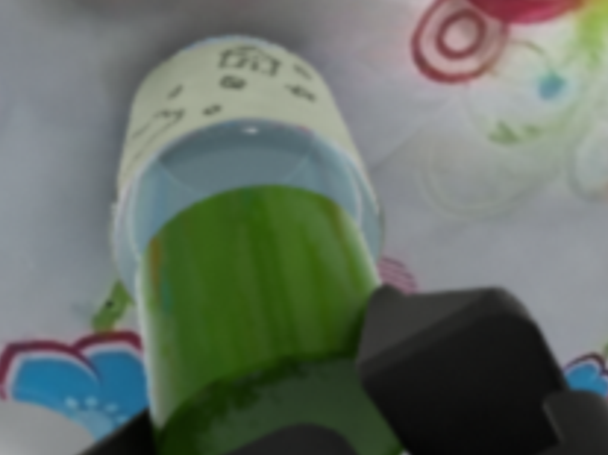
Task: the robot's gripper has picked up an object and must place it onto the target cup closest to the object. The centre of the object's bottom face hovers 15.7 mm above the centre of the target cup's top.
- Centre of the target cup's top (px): x=249, y=250
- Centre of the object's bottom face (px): x=252, y=276
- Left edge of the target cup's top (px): x=119, y=267
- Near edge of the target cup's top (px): x=233, y=133
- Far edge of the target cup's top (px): x=263, y=349
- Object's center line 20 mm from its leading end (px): x=269, y=343
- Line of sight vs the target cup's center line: 34°
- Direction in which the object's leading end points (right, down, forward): [-0.17, -0.54, 0.82]
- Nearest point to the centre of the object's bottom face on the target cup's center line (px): x=254, y=289
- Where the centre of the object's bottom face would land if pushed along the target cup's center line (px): x=247, y=237

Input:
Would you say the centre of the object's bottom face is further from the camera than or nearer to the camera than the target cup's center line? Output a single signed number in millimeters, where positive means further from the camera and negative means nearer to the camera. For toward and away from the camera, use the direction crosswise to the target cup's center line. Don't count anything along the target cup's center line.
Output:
-3.7

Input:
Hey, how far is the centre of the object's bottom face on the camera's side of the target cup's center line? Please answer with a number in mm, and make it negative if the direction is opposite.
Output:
3.7

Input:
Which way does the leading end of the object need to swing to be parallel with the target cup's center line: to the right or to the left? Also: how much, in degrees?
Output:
4° right

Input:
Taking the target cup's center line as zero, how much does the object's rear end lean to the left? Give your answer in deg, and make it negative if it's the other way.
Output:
-4

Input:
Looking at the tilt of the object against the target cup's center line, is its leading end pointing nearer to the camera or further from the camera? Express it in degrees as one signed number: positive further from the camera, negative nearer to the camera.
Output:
-10

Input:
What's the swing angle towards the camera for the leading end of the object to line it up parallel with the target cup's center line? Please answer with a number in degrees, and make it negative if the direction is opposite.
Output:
-10
